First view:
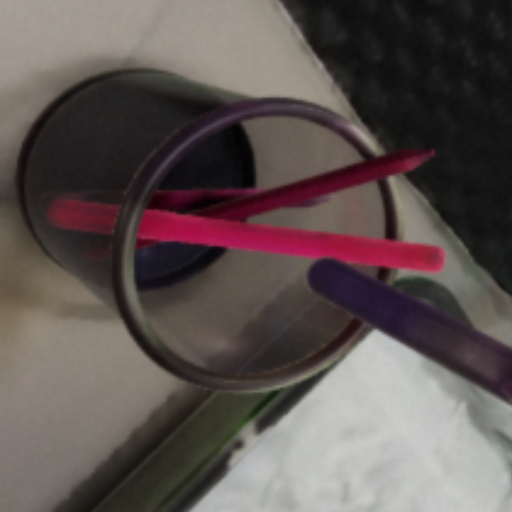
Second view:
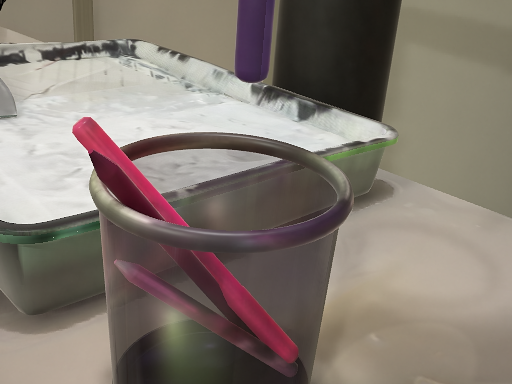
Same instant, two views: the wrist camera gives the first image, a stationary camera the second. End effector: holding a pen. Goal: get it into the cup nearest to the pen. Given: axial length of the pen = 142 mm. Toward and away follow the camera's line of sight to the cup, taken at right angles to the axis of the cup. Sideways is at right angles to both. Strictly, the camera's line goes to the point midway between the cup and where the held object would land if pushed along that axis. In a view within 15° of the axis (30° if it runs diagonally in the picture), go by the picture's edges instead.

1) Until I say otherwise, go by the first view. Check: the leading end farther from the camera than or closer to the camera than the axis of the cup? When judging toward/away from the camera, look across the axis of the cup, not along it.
Closer
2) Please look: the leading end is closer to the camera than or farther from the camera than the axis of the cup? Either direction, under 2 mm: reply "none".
Closer
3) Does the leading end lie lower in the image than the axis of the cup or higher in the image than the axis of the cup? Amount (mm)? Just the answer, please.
0 mm
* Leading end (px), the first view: [320, 273]
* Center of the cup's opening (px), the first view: [277, 251]
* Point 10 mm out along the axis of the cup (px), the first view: [295, 260]
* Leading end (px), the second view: [250, 80]
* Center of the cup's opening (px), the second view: [224, 173]
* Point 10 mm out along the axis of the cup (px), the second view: [225, 147]
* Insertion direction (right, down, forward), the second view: [-0.07, 0.91, 0.41]
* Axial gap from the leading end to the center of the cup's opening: 35 mm
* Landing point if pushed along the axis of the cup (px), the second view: [243, 179]
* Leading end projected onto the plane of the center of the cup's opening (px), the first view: [257, 239]
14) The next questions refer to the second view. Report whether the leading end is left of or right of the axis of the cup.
Right
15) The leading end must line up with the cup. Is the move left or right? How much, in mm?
Left, 7 mm
